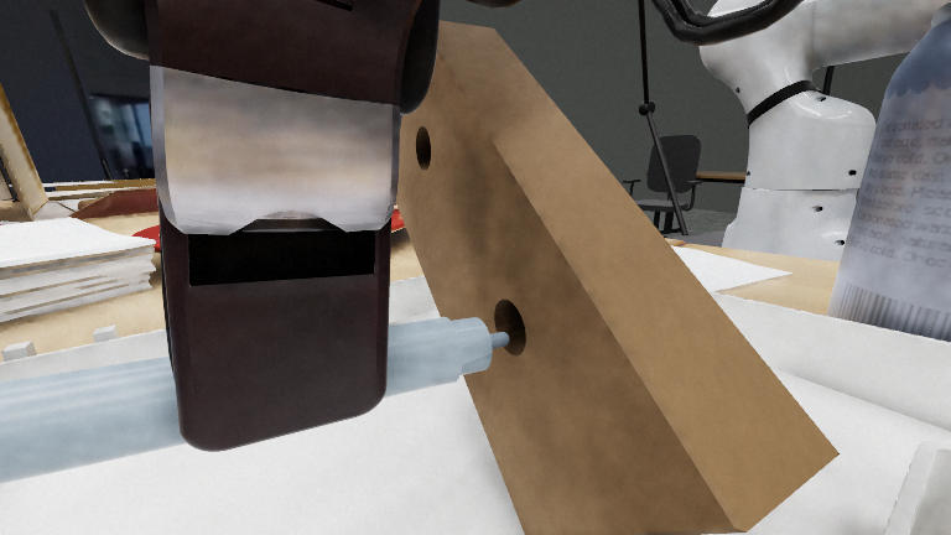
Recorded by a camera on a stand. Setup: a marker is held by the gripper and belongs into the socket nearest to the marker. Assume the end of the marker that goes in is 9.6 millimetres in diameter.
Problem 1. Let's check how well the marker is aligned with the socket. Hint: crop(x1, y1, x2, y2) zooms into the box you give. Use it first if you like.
crop(400, 250, 570, 420)
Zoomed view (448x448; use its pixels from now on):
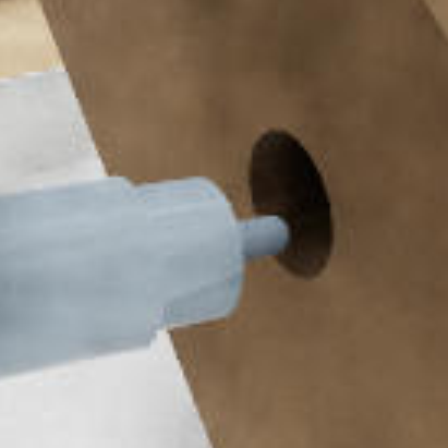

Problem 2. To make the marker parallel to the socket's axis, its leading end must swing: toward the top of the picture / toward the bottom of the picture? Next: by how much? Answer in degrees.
5° up

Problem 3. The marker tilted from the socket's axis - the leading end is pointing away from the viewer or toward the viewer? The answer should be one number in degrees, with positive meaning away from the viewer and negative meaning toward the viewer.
4

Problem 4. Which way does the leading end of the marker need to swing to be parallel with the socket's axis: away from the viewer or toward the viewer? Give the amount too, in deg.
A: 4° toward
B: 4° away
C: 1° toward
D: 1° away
A

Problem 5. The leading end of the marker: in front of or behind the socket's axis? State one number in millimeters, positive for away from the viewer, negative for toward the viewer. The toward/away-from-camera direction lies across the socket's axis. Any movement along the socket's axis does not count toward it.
1.0

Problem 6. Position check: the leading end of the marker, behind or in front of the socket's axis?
Behind
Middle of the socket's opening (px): [288, 204]
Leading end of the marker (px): [286, 232]
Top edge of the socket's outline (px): [267, 130]
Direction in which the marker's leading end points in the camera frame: [0.87, -0.06, 0.48]
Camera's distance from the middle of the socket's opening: 7.2 cm

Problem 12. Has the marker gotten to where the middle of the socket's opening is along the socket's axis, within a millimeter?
Yes
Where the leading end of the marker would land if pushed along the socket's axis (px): [289, 231]
